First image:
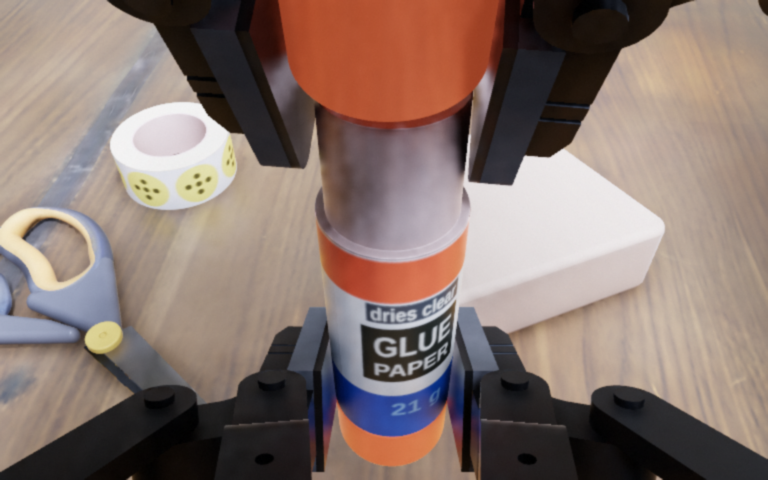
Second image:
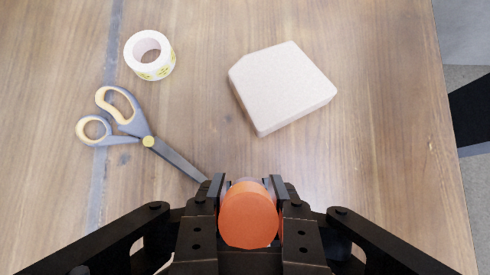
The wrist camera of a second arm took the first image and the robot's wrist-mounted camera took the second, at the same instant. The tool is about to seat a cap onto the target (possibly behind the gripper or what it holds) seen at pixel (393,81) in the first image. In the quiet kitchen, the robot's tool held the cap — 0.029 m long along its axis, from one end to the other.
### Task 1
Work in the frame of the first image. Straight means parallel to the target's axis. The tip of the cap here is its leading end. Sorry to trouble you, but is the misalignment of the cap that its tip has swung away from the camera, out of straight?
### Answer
Yes
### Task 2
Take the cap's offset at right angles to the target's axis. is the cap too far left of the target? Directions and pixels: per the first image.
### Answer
yes
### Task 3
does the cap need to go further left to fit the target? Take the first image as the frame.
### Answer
no
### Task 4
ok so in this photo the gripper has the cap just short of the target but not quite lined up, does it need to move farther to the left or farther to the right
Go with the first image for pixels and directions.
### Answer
farther to the right
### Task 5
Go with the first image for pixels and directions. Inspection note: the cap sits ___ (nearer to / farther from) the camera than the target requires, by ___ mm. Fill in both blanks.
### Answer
Nearer to, 4.4 mm
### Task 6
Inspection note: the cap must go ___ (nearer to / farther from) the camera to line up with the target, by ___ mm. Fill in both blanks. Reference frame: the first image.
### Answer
Farther from, 4.4 mm
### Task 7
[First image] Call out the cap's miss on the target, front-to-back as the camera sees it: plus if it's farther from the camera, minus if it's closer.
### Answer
-4.4 mm
